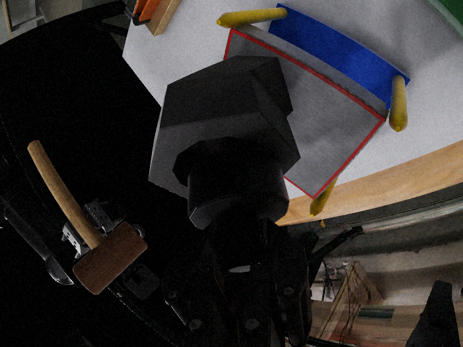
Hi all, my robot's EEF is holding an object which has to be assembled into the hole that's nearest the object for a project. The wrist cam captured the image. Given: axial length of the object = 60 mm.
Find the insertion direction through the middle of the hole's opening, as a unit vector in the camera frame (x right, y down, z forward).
[-0.11, -0.79, 0.60]
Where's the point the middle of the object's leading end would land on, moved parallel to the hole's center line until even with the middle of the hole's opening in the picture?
(234, 172)
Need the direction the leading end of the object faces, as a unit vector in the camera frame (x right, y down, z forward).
[-0.12, -0.79, 0.60]
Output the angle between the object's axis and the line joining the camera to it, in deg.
57 degrees
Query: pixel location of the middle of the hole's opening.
(222, 170)
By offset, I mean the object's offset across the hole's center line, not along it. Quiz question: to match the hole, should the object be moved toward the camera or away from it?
Toward it
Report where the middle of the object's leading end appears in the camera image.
(234, 175)
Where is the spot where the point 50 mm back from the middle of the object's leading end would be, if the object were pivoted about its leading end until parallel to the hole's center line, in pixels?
(244, 251)
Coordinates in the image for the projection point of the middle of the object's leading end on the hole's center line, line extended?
(222, 173)
